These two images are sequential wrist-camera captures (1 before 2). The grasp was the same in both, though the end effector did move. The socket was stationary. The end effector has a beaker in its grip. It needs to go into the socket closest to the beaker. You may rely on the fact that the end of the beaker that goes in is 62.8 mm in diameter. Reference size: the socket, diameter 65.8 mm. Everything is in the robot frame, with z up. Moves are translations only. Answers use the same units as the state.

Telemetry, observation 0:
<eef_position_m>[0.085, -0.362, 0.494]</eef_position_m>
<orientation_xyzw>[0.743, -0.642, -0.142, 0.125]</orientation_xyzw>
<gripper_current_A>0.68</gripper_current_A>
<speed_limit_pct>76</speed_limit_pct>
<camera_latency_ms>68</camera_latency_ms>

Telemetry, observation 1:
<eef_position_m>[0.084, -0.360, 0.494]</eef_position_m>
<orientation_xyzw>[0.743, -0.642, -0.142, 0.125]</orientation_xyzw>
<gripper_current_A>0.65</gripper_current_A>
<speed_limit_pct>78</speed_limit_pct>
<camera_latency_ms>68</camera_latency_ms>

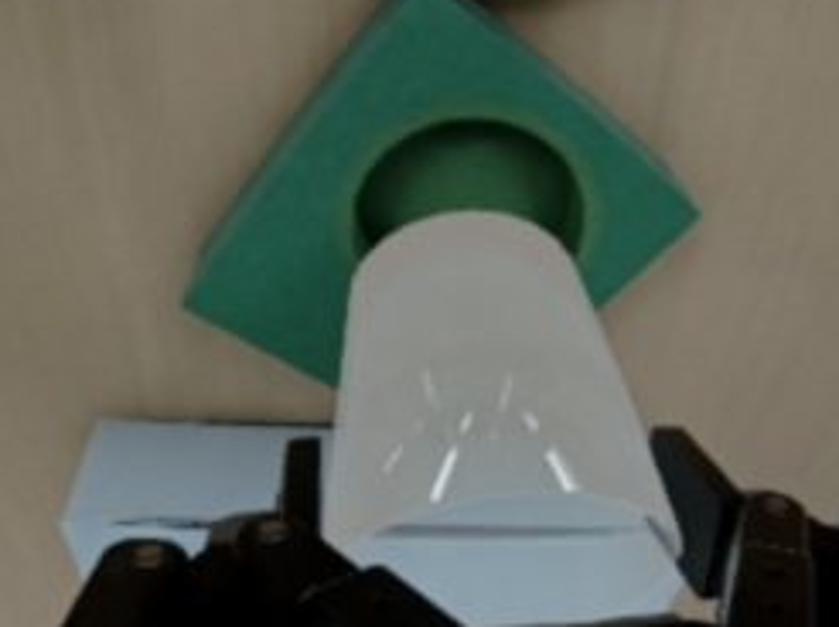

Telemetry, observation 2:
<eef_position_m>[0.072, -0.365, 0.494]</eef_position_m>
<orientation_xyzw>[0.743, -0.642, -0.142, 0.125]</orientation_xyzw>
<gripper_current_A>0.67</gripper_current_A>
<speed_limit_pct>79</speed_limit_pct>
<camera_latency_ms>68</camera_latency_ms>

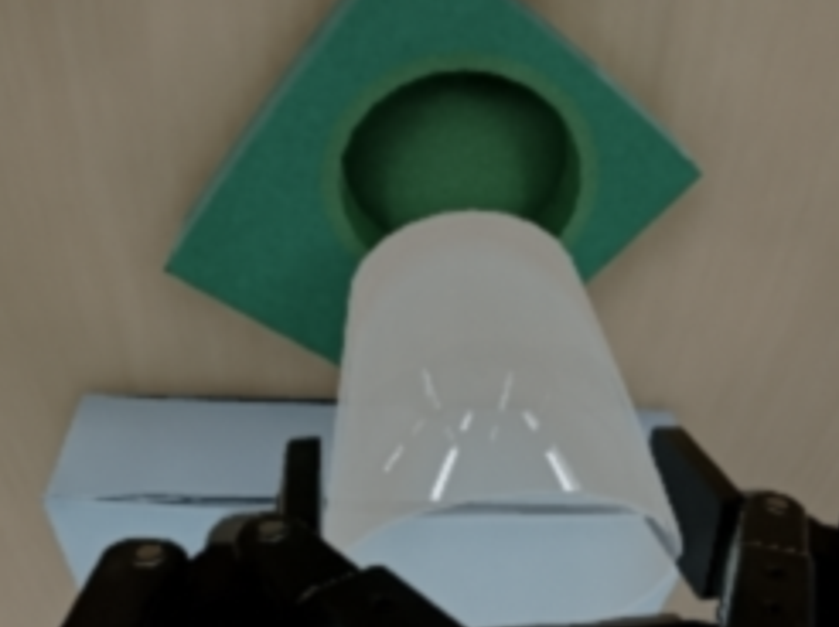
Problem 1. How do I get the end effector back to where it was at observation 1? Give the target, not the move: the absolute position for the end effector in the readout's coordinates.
[0.084, -0.360, 0.494]

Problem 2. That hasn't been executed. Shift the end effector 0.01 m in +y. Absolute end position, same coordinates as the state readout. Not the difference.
[0.072, -0.355, 0.494]
